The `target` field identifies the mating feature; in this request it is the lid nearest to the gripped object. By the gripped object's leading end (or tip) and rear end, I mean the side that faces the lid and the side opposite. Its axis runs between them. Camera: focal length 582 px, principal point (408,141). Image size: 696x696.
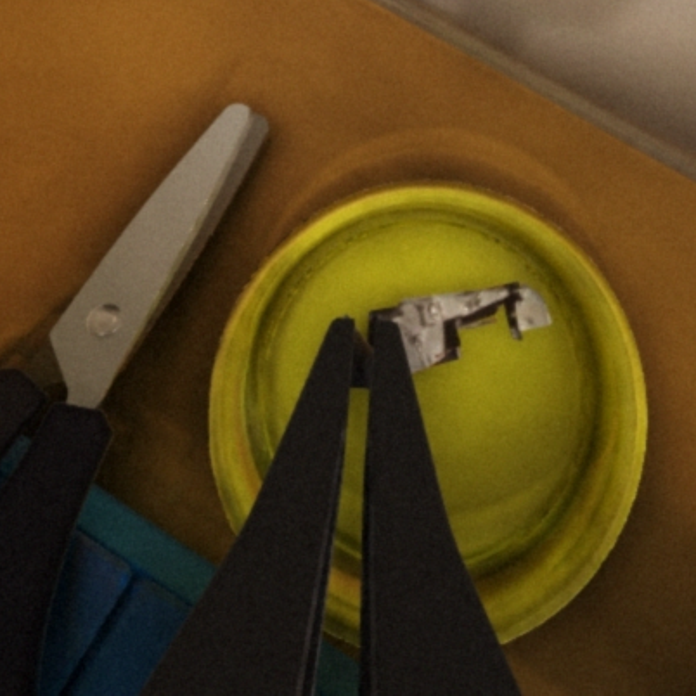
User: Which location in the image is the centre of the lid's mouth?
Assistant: (433,395)
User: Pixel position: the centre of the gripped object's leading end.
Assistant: (353,342)
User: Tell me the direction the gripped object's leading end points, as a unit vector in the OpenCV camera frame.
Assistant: [-0.07, 0.27, 0.96]
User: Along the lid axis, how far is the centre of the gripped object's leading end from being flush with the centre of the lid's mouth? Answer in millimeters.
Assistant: Hard to tell from nearly end-on: about 0 to 7 mm. A look from the side would help.
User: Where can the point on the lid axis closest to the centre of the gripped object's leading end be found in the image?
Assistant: (433,396)
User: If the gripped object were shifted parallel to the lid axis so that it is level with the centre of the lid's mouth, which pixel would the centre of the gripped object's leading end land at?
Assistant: (353,342)
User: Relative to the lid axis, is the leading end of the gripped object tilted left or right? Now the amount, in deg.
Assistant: Hard to tell from this view: probably between 42.0 deg left and 7.0 deg right. I'd look again from closer, or from another side.
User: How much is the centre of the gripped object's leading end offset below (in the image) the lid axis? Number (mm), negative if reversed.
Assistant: -9
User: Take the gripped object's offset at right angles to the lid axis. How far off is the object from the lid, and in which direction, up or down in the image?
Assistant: 9 mm up
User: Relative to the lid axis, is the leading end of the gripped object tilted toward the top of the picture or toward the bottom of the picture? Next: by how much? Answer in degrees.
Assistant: Unclear from this view: probably between 36.0 deg up and 13.0 deg down. I'd look again from closer, or from another side.
